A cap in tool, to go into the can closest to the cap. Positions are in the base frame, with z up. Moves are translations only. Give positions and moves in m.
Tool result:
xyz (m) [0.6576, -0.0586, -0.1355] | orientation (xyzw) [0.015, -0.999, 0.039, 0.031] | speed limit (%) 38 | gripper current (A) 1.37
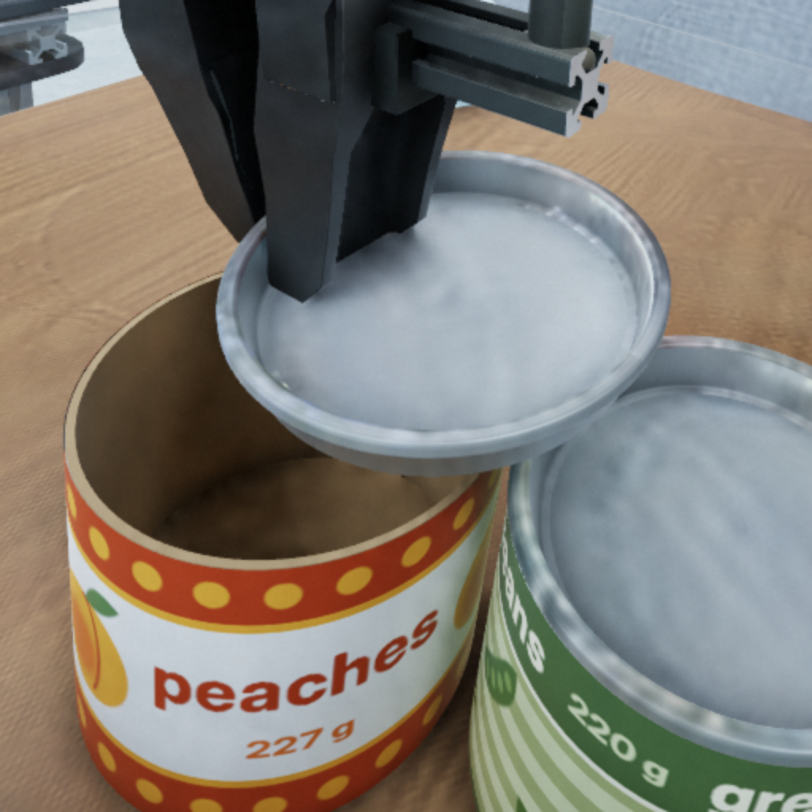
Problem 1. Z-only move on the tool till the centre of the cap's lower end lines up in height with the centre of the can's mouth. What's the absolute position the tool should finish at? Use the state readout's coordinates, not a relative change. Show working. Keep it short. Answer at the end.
Now at [0.6576, -0.0586, -0.1355]
Move by [0.0000, 0.0000, -0.0149]
x: 0.6576 + 0.0000 = 0.6576
y: -0.0586 + 0.0000 = -0.0586
z: -0.1355 - 0.0149 = -0.1504
=> [0.6576, -0.0586, -0.1504]

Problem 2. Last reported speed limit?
38%
